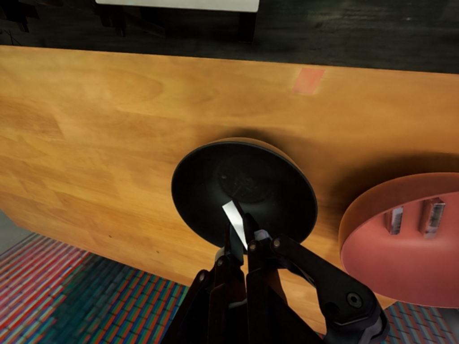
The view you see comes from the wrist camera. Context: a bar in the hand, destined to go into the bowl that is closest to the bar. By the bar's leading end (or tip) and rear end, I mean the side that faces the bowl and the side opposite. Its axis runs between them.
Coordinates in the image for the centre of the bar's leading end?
[244, 223]
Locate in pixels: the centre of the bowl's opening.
[236, 210]
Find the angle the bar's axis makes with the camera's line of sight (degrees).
19°
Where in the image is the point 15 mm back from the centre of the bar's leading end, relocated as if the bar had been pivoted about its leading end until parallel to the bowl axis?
[241, 234]
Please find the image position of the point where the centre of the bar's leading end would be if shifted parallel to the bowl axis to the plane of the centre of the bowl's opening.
[246, 214]
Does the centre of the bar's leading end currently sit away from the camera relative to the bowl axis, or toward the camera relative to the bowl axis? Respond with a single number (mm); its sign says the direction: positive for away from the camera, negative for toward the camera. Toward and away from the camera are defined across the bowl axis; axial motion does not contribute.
1.1
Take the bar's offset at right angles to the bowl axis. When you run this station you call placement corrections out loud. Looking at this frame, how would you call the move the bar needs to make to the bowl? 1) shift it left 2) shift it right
1
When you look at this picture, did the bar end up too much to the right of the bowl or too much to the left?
right
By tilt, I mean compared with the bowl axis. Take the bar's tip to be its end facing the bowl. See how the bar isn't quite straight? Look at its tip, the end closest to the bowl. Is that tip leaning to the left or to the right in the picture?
Right
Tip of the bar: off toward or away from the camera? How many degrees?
Away, 31°
